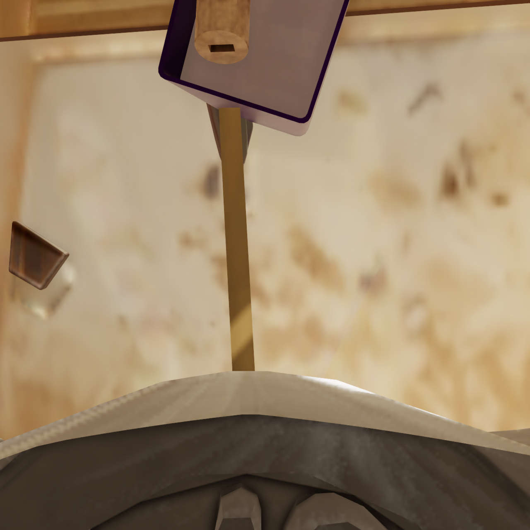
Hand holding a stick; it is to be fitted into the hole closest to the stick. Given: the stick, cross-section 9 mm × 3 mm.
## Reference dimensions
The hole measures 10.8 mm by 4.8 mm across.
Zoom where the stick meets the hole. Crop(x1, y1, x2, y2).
crop(130, 0, 330, 200)
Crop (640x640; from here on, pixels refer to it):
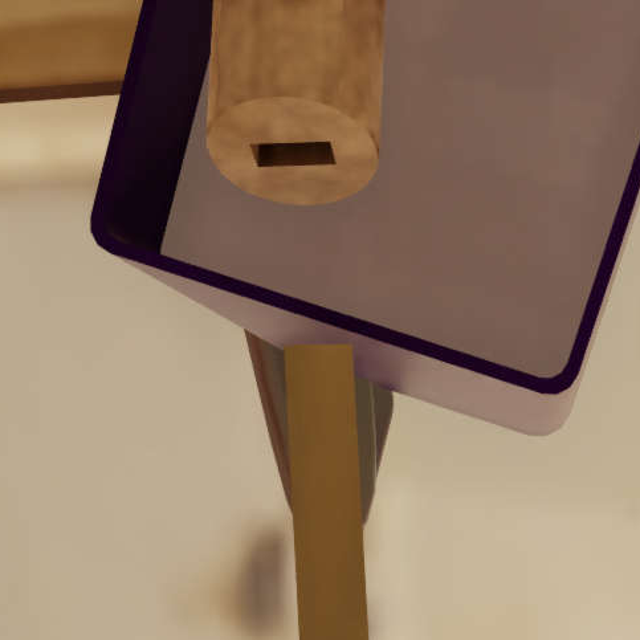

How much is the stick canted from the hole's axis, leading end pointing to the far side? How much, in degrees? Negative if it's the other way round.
-1

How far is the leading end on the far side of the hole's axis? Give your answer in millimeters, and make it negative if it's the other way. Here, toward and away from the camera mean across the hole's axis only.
+2

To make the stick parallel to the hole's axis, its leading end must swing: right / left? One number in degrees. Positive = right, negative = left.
+5

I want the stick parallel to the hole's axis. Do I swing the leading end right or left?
right

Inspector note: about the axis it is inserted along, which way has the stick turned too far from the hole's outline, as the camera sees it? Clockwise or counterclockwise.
clockwise

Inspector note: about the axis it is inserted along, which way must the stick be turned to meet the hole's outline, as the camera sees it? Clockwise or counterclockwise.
counterclockwise
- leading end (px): (318,349)
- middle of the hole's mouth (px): (293,154)
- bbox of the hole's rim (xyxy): [249, 141, 336, 166]
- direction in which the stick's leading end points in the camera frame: [-0.06, -0.99, 0.08]
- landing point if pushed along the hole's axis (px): (325,166)
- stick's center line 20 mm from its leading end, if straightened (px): (312,495)
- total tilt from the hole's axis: 5°
